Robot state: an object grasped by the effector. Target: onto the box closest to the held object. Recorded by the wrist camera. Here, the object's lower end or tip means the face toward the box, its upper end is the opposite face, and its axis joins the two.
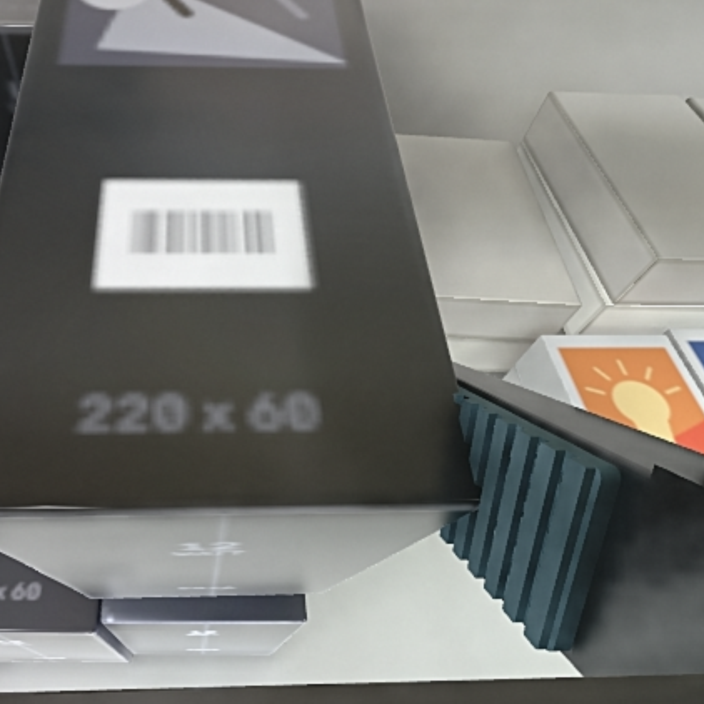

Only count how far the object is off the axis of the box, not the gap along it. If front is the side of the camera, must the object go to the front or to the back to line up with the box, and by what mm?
To the front, 3.2 mm.
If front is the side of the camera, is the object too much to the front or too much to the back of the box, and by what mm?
Too much to the back, 3.2 mm.
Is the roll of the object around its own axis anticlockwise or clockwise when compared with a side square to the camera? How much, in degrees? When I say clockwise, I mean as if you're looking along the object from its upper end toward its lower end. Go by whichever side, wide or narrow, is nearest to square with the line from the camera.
1 deg anticlockwise
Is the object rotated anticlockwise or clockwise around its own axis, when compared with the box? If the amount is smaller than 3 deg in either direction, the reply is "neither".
neither
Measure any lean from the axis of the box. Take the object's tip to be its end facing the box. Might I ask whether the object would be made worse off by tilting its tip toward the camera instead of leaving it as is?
No
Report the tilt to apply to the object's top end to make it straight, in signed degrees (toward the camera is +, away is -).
-6°
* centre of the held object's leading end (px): (203,344)
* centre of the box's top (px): (206,400)
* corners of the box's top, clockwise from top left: (138,253), (276,256), (309,623), (98,623)
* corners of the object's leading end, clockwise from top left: (121,174), (280,175), (324,593), (88,599)
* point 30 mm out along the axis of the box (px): (206,358)
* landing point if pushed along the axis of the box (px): (203,394)
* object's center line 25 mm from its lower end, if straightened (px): (204,297)
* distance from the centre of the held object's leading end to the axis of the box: 3.5 mm
